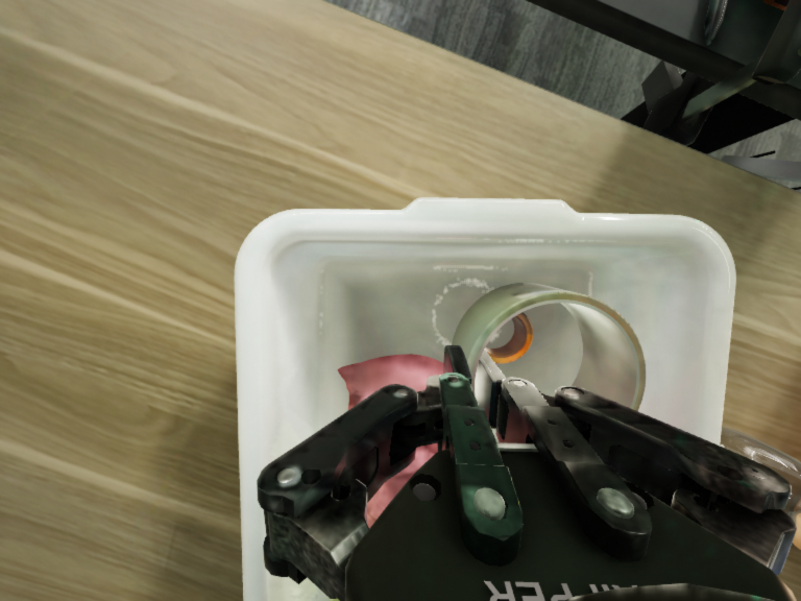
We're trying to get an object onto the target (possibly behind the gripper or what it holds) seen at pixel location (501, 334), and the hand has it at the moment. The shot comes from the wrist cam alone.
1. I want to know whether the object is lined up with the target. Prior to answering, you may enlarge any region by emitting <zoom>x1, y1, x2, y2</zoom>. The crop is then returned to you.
<zoom>360, 260, 580, 480</zoom>
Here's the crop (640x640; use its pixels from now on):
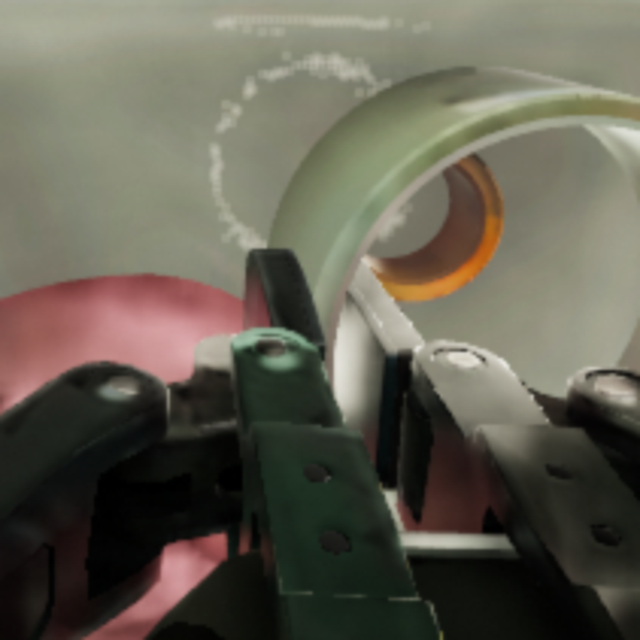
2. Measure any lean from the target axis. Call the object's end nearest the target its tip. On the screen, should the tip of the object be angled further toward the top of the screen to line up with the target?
No
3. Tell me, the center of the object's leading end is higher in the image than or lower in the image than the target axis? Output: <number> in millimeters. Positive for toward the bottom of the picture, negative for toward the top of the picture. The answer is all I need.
2.2
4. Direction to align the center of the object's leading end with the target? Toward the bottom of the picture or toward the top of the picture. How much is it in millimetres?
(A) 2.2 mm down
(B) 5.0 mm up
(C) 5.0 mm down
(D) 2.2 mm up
D
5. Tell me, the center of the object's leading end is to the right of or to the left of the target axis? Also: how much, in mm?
left, 3.5 mm
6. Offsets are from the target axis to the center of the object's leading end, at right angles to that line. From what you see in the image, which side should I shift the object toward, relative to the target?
The right
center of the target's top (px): [413, 217]
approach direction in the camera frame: [0.01, -0.09, 1.00]
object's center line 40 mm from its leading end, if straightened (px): [554, 337]
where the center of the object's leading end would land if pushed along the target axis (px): [399, 225]
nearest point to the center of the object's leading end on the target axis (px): [484, 264]
